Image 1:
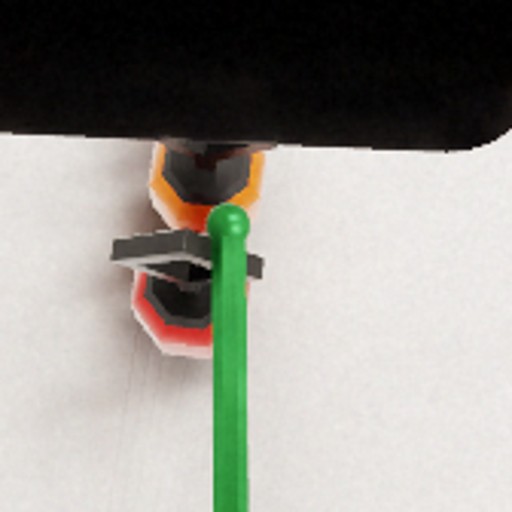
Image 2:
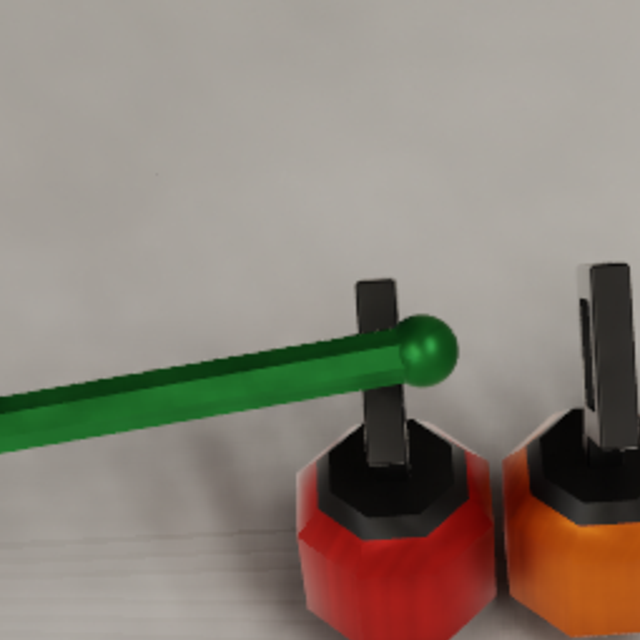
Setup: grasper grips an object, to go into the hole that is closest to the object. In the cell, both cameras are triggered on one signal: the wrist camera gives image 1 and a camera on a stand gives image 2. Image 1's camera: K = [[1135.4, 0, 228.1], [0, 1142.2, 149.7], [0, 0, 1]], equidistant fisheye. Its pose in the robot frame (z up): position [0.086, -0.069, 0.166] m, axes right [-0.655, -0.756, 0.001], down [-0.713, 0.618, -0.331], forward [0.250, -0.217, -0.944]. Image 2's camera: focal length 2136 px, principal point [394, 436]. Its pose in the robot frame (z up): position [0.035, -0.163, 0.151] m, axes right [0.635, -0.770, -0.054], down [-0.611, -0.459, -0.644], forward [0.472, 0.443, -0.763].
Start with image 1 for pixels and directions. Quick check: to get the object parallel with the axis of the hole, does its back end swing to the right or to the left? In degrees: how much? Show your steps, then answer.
Leading end at [228, 203]
30 mm back along its center line: [230, 458]
If it were straight, that would be at [195, 455]
The difference has a component of 35.2 px to the right
At about 8.82 px/mm, that's 35.2 / 8.82 = 4.0 mm
Its back end leans asin(4.0 / 30) = 8° that way, so its leading end points to the left
=> Left, 8°
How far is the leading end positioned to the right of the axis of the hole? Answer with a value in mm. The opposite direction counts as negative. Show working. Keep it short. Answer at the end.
Leading end at [228, 203], hole at [204, 139]
Gap along the axis ≈ 10.0 mm
Pushed straight in, it lands at [238, 125]
Its miss has a component of 32.0 px to the right
Scale that way ≈ 8.0 px/mm
Offset = 32.0 / 8.0 = 4.0 mm
=> 4.0
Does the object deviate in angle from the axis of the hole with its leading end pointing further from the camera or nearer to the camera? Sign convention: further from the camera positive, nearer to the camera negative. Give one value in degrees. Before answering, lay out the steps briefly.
If it were straight, the object would be seen about 73° from end-on
It's seen about 74° from end-on
Its back end leans 74 - 73 = 1° further from the camera, so its leading end points nearer to the camera
=> -1
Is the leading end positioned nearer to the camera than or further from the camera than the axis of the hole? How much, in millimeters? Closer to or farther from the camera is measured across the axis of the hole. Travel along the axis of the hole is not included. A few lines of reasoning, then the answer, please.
Image 1: leading end at [228, 203], hole at [204, 139]
Image 2: leading end at [458, 344], hole at [588, 354]
Let g be the gap along the axis, d the offset away from image 1's camera, and s the offset to the right in image 1
s ≈ 4.0 mm
In image 1 it looks 7.1 mm out along the axis: 0.94 g + 0.33 d = 7.1
In image 2 it looks -1.3 mm across the axis (down is positive): 0.63 d + 0.78 s = -1.3
Solving: g = 10.0 mm, d = -7.0 mm
=> Nearer, 7.0 mm
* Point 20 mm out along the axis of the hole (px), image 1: [182, 292]
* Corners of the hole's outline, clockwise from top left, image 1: [158, 134], [203, 123], [250, 145], [204, 155]
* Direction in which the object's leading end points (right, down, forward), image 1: [-0.01, -0.95, 0.32]
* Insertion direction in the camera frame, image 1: [0.12, -0.94, 0.33]
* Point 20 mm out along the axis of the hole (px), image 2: [327, 372]
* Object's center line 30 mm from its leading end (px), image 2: [48, 416]
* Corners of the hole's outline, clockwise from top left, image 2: [580, 298], [589, 300], [596, 413], [586, 405]
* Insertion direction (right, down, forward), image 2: [1.00, -0.07, -0.01]
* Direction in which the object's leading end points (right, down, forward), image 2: [0.98, -0.17, 0.07]
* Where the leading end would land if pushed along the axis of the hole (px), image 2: [595, 335]
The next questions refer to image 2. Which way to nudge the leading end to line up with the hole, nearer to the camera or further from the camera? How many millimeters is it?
Further, 8.0 mm
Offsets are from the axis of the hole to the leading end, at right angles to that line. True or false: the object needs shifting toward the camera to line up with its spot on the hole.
False
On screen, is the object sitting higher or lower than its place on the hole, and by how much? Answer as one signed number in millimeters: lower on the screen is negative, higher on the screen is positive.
+1.4 mm
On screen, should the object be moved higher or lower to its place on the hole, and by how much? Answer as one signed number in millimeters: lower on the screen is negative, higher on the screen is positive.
-1.4 mm
